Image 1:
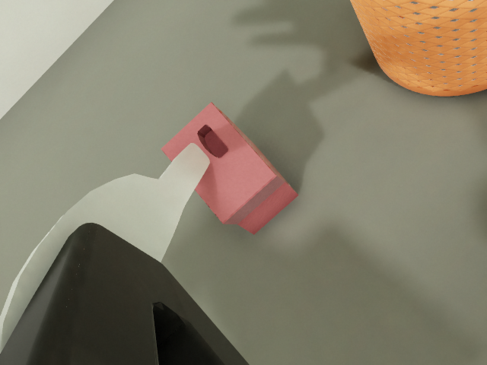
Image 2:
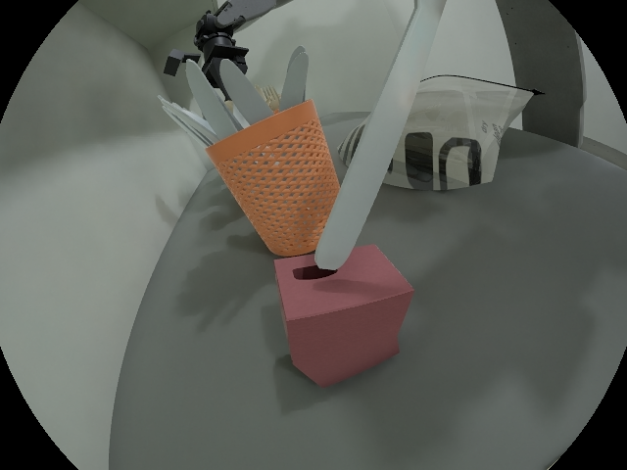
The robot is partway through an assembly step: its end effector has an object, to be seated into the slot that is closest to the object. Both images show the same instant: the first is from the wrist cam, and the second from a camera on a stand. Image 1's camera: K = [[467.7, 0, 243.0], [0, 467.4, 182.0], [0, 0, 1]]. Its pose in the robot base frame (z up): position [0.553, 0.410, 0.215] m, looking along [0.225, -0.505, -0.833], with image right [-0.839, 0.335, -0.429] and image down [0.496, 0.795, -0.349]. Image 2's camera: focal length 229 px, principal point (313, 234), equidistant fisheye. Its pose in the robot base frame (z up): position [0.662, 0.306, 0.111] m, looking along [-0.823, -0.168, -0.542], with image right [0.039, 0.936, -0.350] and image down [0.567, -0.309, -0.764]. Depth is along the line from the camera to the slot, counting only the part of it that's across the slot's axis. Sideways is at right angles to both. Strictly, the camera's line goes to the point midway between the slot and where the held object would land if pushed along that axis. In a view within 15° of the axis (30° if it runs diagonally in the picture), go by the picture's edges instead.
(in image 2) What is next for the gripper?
Tilt the object's back end 20° left and 5° toward the camera, pivoting on its leading end. Shift the object 3.7 mm left and 5.0 mm away from the camera. Then slide it straight in.
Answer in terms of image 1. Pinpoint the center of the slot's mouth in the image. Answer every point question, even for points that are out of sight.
(211, 142)
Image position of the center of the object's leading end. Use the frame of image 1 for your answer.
(200, 152)
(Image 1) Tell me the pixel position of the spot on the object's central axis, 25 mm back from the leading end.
(194, 160)
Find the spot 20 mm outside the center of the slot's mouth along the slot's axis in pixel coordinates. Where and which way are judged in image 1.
(197, 133)
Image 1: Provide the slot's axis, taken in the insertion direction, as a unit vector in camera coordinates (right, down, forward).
[0.21, 0.09, 0.97]
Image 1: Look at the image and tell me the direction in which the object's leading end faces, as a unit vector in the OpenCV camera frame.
[-0.01, -0.18, 0.98]
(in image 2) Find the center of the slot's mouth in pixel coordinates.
(315, 272)
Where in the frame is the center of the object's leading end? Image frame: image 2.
(326, 267)
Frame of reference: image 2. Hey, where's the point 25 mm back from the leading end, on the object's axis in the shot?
(356, 197)
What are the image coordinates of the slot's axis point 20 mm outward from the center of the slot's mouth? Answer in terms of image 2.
(315, 222)
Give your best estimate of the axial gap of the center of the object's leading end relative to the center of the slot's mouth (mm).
6.2 mm
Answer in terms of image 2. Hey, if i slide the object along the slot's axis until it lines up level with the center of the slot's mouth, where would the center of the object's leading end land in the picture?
(325, 281)
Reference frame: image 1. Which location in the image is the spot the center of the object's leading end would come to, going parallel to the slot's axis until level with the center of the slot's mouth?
(204, 154)
